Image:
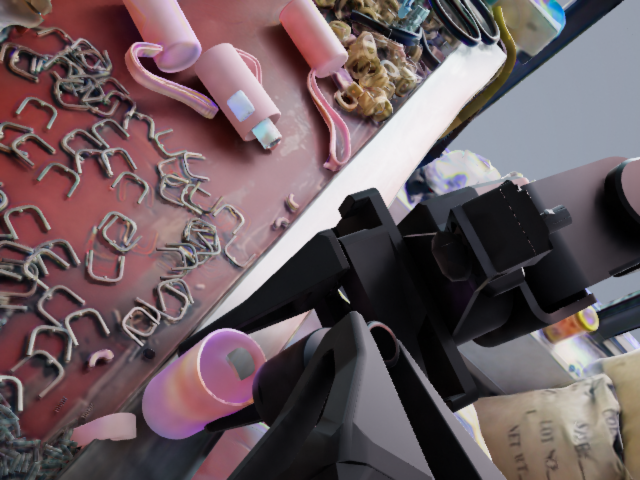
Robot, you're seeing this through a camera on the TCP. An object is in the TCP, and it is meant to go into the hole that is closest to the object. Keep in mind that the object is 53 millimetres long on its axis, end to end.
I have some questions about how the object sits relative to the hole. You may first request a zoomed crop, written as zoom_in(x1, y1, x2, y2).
zoom_in(130, 180, 430, 480)
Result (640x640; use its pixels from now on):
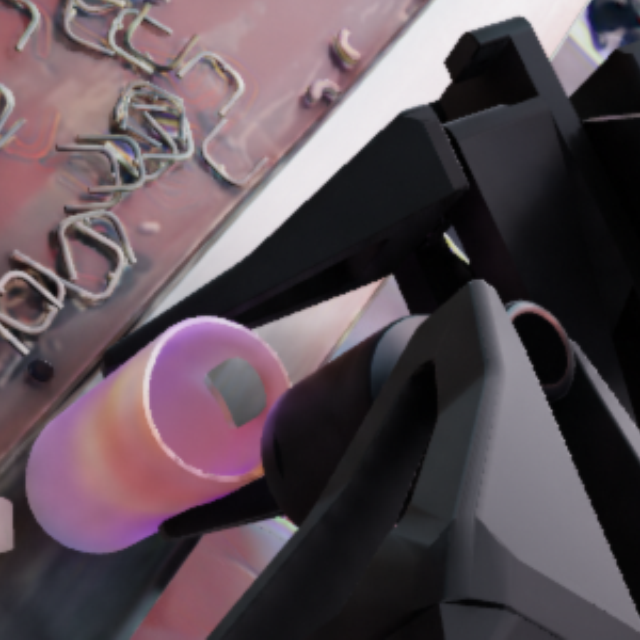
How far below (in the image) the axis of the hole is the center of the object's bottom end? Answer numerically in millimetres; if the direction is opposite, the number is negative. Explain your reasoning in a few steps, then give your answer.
Leading end at (330, 461), hole at (220, 397)
Gap along the axis ≈ 22.2 mm
Pushed straight in, it lands at (265, 493)
Its miss has a component of 105.7 px down in the image
Scale that way ≈ 5.68 px/mm
Offset = 105.7 / 5.68 = 18.6 mm
Answer: 18.6
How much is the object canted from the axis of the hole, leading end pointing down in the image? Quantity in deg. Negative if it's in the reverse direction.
1
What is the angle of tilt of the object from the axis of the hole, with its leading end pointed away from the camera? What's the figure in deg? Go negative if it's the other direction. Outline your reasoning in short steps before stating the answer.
Leading end at (330, 461)
50 mm back along its center line: (525, 355)
If it were straight, that would be at (521, 365)
The difference has a component of 8.7 px away from the camera
At about 5.21 px/mm, that's 8.7 / 5.21 = 1.7 mm
Its back end leans asin(1.7 / 50) = 2° that way, so its leading end points toward the camera
Answer: -2
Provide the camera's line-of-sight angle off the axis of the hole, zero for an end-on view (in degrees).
32 degrees
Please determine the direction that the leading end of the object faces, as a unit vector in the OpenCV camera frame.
[-0.58, 0.47, 0.67]
